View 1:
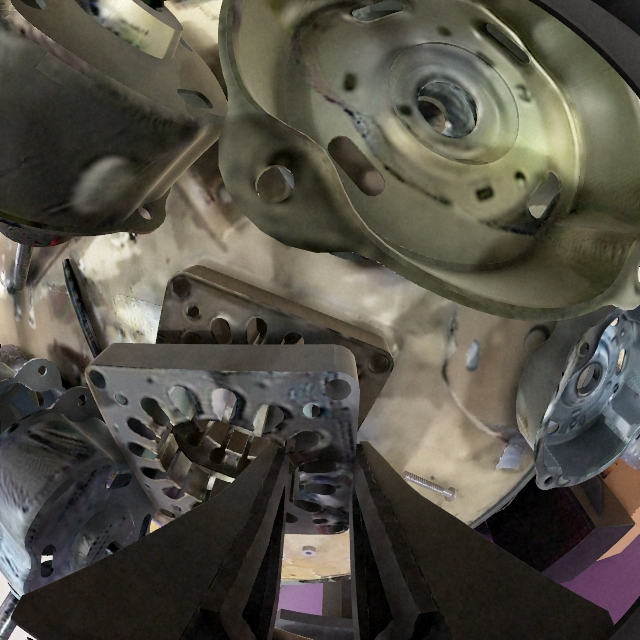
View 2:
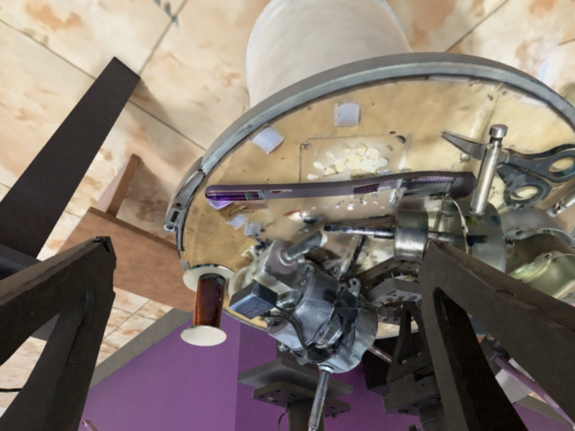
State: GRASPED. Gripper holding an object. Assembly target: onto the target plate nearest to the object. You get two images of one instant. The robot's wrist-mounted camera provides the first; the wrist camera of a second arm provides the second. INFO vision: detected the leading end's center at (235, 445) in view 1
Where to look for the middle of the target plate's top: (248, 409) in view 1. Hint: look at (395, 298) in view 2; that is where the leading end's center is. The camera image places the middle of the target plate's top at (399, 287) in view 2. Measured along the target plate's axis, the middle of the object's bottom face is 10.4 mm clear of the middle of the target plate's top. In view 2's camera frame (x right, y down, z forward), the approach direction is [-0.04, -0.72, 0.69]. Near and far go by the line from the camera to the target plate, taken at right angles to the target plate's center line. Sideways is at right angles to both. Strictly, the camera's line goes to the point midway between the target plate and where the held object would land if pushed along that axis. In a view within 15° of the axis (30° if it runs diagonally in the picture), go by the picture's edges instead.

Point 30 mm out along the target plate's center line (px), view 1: (223, 473)
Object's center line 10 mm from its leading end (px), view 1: (228, 469)
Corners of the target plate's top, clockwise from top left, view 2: (351, 288), (415, 257), (447, 286), (387, 311)
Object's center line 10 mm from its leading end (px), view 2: (397, 307)
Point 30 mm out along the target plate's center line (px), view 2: (407, 312)
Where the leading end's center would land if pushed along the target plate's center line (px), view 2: (393, 290)
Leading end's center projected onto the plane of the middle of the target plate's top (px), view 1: (242, 426)
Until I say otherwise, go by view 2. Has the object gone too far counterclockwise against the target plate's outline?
Yes
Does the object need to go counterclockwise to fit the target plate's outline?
No
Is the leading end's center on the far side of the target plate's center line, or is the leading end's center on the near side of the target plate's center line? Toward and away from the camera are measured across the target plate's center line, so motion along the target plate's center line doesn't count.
Far side
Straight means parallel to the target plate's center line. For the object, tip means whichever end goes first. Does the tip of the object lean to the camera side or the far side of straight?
It leans to the camera side, by 5°.
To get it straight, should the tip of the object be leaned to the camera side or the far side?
Lean it 5° to the far side.
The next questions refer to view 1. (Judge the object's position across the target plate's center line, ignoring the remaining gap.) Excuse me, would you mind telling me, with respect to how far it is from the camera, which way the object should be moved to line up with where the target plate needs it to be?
Nearer the camera
